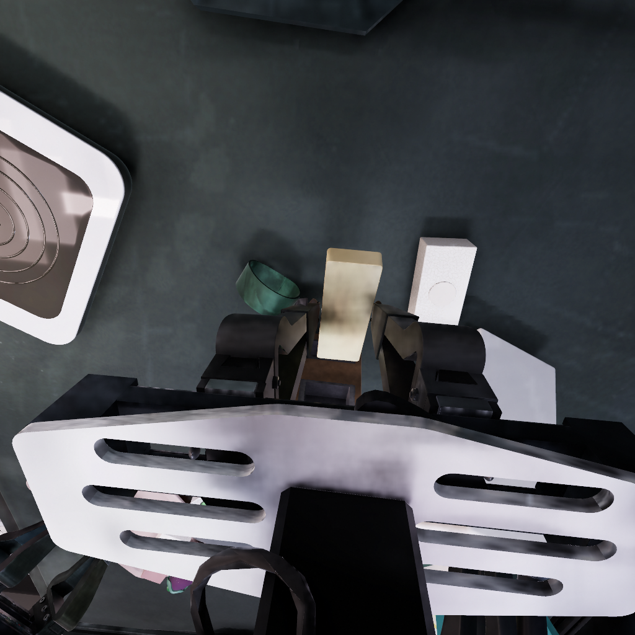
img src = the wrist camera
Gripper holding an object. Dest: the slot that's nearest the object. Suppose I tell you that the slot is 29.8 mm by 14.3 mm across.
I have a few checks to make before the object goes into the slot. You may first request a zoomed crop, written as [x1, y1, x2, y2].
[180, 200, 410, 430]
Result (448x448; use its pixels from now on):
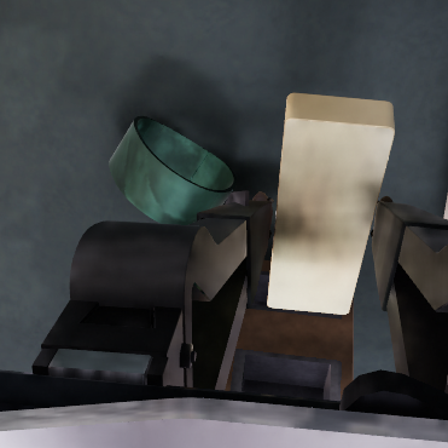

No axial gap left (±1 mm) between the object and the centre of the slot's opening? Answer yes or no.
no

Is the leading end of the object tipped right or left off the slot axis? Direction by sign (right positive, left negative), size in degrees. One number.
1
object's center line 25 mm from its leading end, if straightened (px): (319, 248)
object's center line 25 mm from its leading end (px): (316, 247)
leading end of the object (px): (308, 298)
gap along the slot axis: 33 mm
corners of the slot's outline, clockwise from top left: (245, 354), (330, 363), (329, 401), (241, 391)

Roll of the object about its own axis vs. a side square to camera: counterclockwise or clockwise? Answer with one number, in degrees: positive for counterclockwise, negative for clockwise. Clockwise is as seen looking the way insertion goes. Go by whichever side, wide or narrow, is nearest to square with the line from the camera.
6

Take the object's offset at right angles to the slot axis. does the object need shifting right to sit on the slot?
no

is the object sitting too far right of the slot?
yes

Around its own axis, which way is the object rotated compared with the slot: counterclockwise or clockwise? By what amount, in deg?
0°
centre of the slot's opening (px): (286, 377)

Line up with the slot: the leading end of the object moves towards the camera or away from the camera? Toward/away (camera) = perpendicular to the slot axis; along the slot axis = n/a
towards

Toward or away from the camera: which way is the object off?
Away from the camera

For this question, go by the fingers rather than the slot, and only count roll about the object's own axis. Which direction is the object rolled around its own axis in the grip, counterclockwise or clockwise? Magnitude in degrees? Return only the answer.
1° counterclockwise
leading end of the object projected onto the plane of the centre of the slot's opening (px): (296, 353)
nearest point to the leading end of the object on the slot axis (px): (297, 324)
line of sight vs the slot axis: 30°
